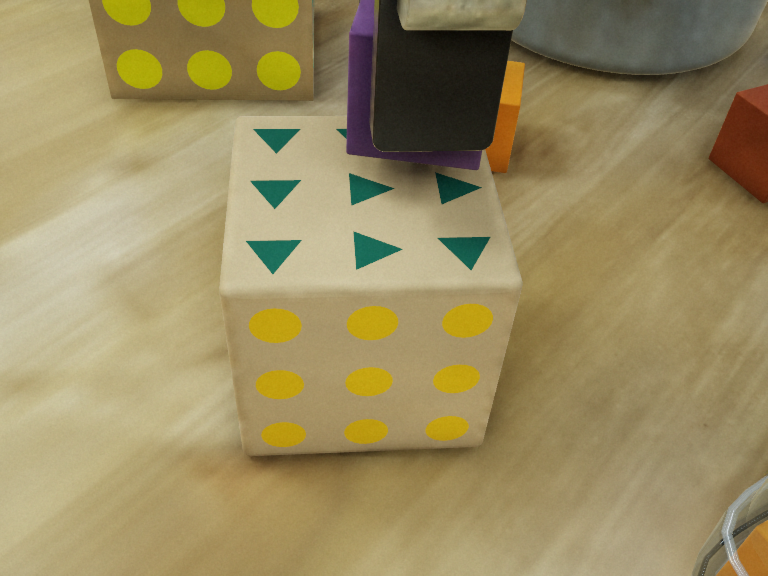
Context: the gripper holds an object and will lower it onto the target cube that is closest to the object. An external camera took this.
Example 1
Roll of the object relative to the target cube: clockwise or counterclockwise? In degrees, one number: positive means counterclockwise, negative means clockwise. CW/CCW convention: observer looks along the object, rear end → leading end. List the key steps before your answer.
Across its leading end, its midline runs from (356, 119) to (481, 134)
Matched to the target cube, that would run from (355, 126) to (481, 126)
So it's rolled about 12° clockwise
So: -12

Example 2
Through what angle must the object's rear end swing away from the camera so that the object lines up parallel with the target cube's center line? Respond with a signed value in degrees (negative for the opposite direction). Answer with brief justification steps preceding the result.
If it were straight, the object would be seen about 56° from end-on
It's seen about 56° from end-on
Its rear end leans 56 - 56 = 0°
So: 0

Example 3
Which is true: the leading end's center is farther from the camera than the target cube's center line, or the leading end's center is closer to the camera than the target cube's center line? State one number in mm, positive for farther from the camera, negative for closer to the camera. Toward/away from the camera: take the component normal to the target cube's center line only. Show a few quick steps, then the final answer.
Leading end at (418, 126), target cube at (365, 188)
Gap along the axis ≈ 7.2 mm
Pushed straight on, it lands at (415, 155)
Its miss has a component of 36.4 px farther from the camera
Scale that way ≈ 3.03 px/mm
Offset = 36.4 / 3.03 = 12.0 mm
So: 12.0

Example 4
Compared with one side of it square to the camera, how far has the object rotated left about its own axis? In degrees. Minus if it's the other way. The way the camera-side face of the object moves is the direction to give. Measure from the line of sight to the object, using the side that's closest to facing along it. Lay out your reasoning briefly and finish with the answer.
Across its leading end, its midline runs from (356, 119) to (481, 134)
Square to the camera, that would run from (355, 120) to (481, 132)
So it's rolled about 3° left
So: 3
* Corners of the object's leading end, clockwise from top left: (365, 86), (484, 100), (478, 172), (345, 155)
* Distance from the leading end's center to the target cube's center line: 15.5 mm
